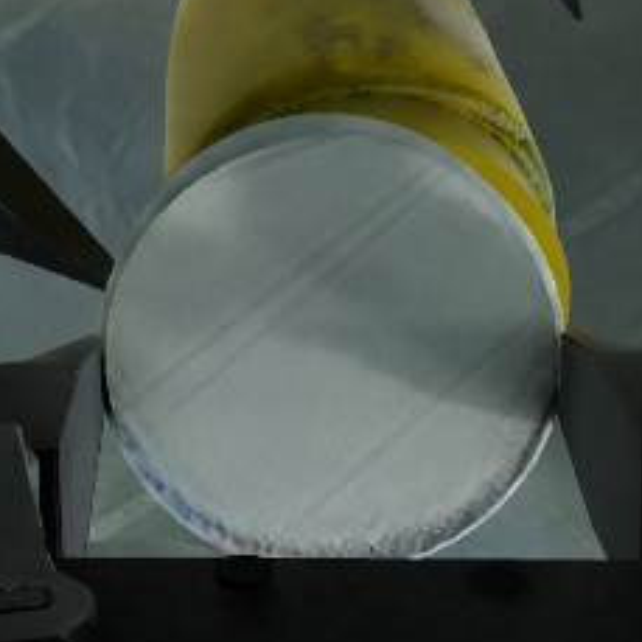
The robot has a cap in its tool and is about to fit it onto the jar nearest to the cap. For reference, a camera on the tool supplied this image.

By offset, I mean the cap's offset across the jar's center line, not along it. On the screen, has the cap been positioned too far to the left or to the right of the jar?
It has been positioned too far to the left.
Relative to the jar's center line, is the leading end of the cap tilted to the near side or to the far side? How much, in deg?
far side, 13°
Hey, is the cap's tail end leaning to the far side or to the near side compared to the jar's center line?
near side
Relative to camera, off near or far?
Near
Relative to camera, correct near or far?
Far
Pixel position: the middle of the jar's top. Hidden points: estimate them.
(375, 309)
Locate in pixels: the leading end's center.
(324, 321)
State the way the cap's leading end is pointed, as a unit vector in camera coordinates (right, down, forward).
[0.05, -0.18, 0.98]
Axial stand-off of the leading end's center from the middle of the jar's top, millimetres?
7.1 mm
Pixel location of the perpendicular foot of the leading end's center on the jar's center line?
(380, 335)
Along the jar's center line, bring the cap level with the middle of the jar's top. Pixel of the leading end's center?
(321, 295)
